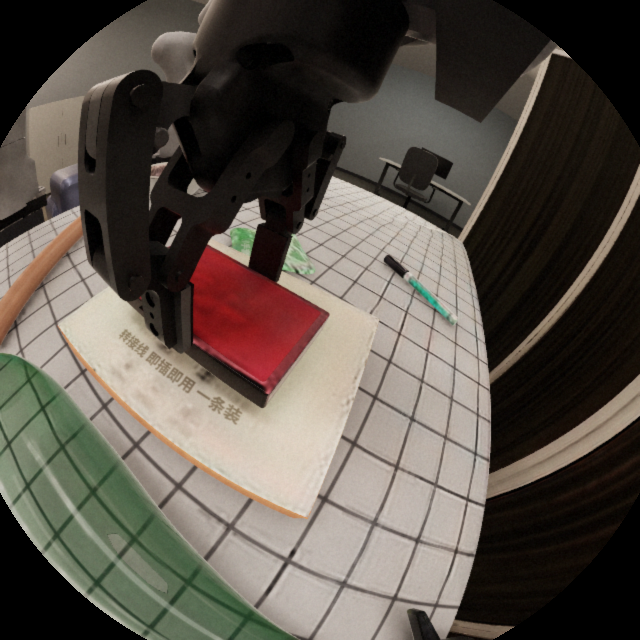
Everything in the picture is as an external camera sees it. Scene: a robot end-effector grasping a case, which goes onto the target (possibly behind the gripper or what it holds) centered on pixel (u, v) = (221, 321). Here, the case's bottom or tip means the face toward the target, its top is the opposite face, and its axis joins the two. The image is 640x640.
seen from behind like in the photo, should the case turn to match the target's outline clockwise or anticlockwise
anticlockwise
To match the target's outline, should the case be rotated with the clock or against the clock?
against
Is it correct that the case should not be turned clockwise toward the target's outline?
Yes
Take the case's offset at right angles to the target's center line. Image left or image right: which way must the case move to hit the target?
Image right
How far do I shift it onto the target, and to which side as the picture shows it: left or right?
5 mm to the right
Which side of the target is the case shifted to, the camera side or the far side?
The camera side, 7 mm.
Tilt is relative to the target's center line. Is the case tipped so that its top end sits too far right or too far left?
right
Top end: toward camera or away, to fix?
toward
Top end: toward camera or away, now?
away
